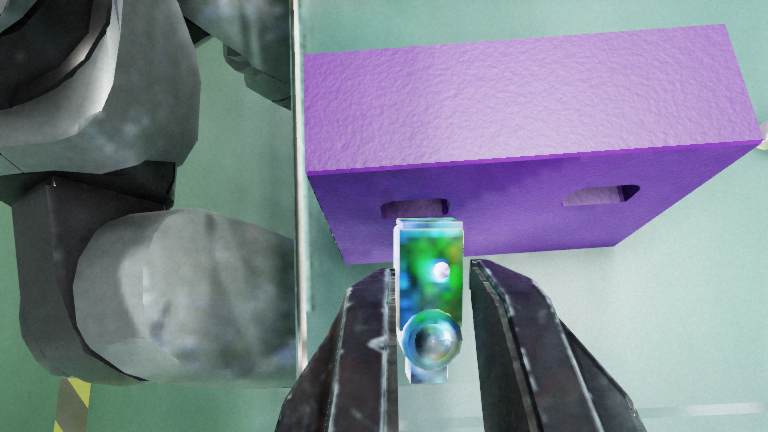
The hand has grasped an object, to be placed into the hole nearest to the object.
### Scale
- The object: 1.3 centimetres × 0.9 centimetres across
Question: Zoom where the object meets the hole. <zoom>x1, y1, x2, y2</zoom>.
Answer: <zoom>280, 100, 590, 410</zoom>
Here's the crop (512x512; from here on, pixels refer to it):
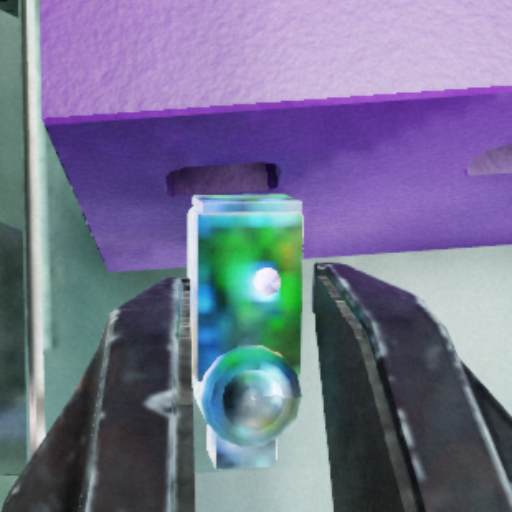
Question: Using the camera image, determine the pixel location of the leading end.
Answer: (245, 197)
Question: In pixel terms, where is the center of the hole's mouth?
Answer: (222, 179)
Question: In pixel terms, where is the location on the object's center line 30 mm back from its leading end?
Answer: (244, 442)
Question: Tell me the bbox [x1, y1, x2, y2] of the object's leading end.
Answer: [189, 193, 306, 202]
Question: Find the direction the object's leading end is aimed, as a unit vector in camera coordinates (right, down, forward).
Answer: [0.00, -1.00, -0.10]
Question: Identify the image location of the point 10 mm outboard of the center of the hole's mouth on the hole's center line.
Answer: (229, 257)
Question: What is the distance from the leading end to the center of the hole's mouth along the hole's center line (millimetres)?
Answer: 4 mm
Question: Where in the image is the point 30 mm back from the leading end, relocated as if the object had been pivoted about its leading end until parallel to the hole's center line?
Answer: (271, 462)
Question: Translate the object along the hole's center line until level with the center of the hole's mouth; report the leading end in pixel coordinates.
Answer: (242, 166)
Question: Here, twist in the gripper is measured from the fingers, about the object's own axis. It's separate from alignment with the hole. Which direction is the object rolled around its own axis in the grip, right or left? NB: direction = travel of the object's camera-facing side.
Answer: right
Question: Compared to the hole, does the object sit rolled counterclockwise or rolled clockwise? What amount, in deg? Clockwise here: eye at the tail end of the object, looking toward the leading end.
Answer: clockwise, 8°
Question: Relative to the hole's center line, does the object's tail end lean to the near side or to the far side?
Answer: far side
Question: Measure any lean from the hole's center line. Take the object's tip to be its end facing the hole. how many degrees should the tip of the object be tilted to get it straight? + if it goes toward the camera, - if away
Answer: -24°
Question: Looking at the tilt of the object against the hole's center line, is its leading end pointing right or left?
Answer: right
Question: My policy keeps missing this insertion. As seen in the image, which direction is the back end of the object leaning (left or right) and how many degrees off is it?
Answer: Left, 5 degrees
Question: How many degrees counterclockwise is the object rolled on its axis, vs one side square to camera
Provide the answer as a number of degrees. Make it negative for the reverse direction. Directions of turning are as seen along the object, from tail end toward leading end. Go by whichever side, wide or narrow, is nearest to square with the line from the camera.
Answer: -12
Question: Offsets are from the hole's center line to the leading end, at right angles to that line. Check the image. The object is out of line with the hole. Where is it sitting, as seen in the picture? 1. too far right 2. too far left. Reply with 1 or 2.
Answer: 1
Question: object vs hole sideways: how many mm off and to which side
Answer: 3 mm, right
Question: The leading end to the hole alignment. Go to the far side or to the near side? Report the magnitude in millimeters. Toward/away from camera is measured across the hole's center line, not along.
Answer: far side, 4 mm
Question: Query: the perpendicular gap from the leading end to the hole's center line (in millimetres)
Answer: 5 mm
